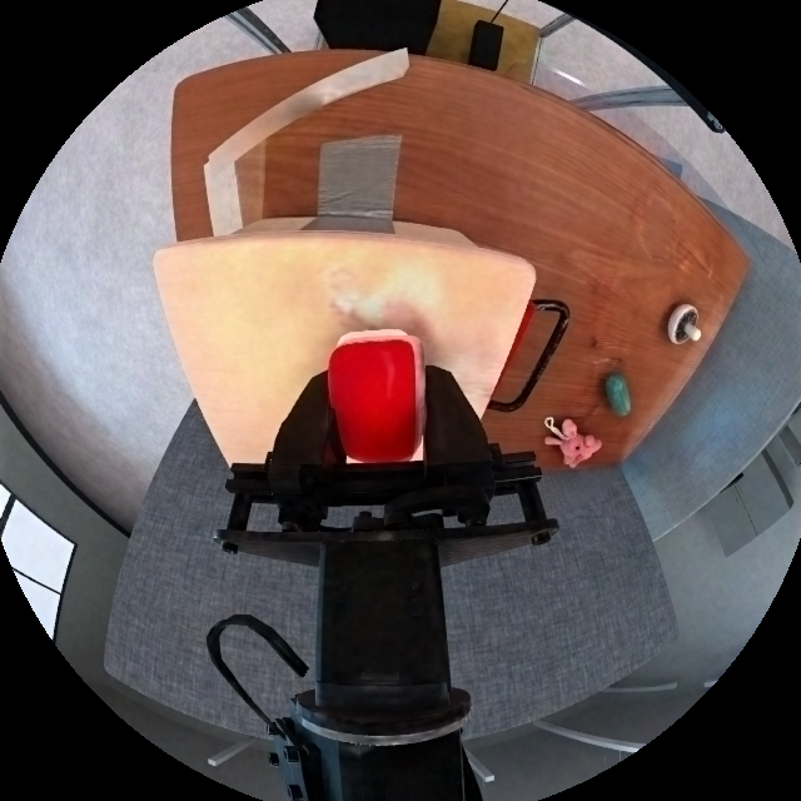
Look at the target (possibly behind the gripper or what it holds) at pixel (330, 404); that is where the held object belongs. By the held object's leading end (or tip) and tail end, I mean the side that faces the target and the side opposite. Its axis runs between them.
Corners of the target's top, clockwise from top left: (149, 250), (542, 267), (447, 489), (233, 475)
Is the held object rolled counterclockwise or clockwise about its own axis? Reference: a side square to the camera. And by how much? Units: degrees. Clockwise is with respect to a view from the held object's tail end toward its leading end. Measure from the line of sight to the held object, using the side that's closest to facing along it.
6 deg counterclockwise
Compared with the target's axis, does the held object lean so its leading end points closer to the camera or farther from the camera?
Farther
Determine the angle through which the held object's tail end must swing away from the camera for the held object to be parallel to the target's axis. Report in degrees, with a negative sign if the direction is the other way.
5
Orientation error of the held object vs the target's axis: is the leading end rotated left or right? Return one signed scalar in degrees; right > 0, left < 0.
1
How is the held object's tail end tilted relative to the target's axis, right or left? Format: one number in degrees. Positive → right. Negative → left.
-1
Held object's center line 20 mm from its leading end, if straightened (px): (377, 416)
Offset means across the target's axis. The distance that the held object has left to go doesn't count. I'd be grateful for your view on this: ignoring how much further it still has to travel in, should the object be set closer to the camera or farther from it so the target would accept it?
farther
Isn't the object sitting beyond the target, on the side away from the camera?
No
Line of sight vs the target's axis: 45 deg
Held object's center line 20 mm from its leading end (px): (377, 412)
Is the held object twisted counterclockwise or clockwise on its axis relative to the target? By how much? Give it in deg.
9 deg counterclockwise
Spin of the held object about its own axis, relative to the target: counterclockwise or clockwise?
Counterclockwise
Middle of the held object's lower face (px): (378, 381)
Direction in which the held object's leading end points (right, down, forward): [-0.04, -0.62, 0.78]
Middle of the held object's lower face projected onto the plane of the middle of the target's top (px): (378, 371)
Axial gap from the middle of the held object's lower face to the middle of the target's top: 6 mm
